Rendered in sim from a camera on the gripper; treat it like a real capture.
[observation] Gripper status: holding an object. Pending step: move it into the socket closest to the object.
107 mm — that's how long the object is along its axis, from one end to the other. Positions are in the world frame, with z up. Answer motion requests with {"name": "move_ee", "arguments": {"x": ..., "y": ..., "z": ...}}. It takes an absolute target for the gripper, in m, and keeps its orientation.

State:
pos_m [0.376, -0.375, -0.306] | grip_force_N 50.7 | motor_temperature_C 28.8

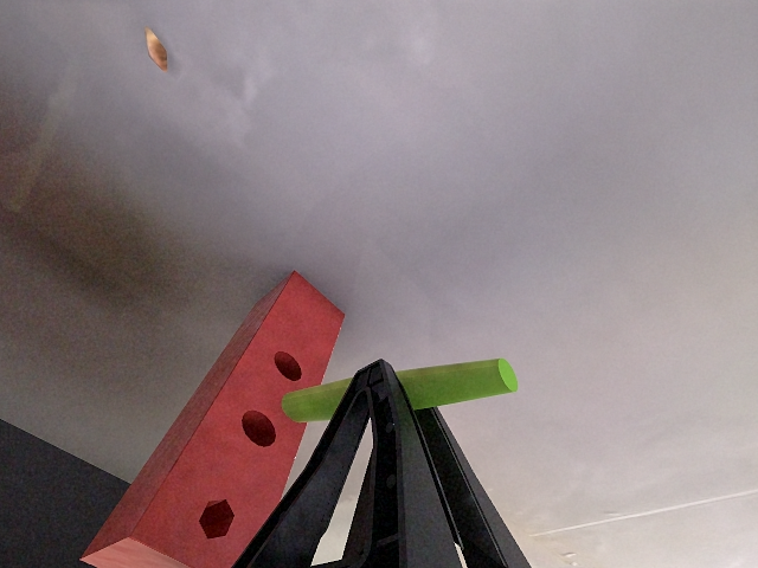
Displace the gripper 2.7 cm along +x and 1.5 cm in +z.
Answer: {"name": "move_ee", "arguments": {"x": 0.403, "y": -0.375, "z": -0.291}}
